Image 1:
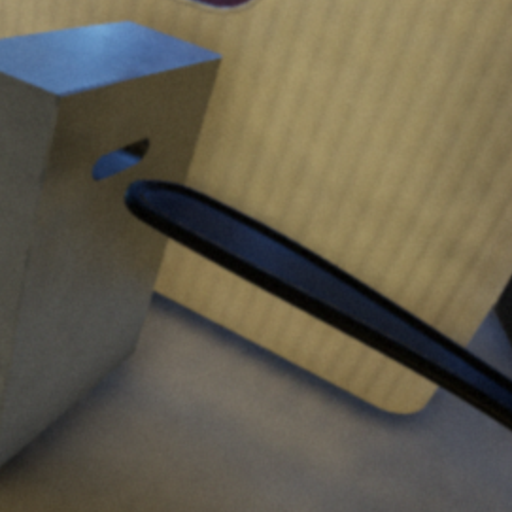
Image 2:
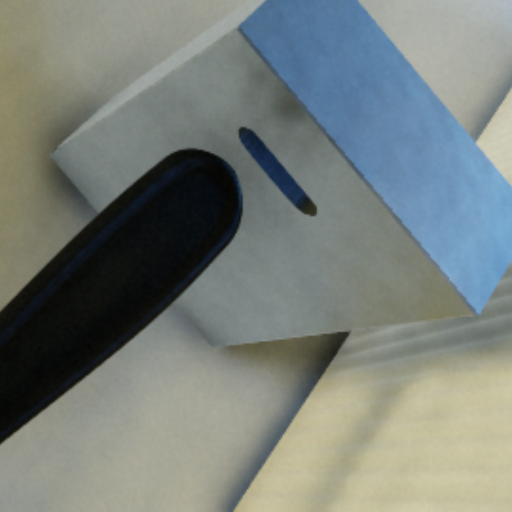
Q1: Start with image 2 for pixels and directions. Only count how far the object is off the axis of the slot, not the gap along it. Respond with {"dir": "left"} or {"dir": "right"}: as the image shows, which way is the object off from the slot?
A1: {"dir": "left"}
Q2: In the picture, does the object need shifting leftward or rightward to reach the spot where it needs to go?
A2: It needs shifting rightward.
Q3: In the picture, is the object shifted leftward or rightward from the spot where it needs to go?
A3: It's shifted leftward.
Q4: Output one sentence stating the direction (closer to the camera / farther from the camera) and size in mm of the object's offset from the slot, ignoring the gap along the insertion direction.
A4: The object is 1 mm closer to the camera.
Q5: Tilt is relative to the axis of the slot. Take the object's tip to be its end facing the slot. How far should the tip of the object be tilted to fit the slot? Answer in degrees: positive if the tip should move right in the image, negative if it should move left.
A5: -4°
